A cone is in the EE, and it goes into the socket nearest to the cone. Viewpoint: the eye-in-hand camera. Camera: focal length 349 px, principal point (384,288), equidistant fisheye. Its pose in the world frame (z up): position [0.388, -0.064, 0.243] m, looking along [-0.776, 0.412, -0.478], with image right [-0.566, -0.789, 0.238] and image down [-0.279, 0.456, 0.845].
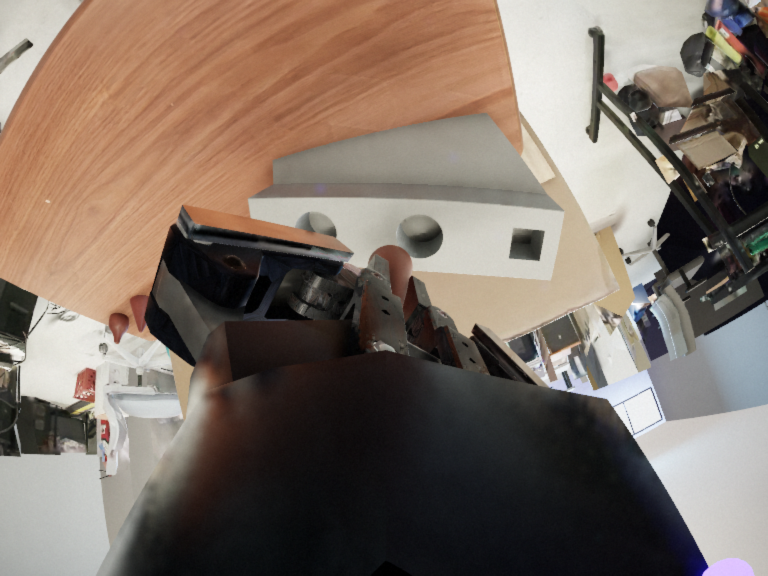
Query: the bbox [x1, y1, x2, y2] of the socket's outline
[396, 214, 443, 258]
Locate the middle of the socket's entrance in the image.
(419,237)
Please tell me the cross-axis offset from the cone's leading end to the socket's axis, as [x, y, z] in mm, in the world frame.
[-3.0, -14.0, 2.4]
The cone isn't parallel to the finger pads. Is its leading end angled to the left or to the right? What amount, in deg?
0°
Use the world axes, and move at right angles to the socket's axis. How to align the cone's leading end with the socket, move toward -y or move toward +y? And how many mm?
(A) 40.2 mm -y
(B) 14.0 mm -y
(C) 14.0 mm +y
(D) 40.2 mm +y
B
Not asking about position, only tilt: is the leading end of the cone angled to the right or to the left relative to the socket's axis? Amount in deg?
7° left
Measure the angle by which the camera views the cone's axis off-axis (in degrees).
15
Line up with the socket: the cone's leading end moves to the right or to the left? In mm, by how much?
12.2 mm right
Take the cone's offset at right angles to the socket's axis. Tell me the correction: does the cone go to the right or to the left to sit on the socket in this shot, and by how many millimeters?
To the right, 12.2 millimeters
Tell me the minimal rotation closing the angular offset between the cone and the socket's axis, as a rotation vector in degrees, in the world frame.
[-11, -4, 9]
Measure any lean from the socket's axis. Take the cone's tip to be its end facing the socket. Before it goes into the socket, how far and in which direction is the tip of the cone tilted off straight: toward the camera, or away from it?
13° away from the camera
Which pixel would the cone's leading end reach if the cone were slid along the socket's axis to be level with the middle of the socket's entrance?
(397,243)
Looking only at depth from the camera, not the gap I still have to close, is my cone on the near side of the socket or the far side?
It's on the far side.
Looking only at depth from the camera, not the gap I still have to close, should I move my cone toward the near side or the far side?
Toward the near side.
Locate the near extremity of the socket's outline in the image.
(425,215)
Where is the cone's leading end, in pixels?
(390,266)
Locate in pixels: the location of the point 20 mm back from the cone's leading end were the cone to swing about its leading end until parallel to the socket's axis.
(384,284)
